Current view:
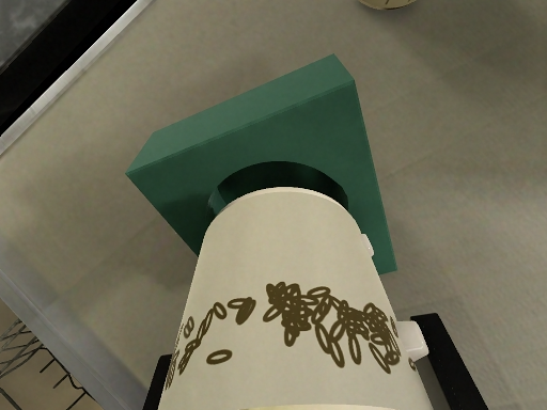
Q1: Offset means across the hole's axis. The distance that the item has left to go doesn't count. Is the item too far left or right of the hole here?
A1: right
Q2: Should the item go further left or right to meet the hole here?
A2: left
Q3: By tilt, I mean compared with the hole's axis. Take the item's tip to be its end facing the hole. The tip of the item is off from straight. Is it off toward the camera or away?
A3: toward
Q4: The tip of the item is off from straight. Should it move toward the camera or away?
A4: away
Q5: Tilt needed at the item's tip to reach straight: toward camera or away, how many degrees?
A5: Away, 2°
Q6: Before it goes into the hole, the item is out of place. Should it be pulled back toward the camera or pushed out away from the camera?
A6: Pushed out
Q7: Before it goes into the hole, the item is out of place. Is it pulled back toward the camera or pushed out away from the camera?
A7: Pulled back
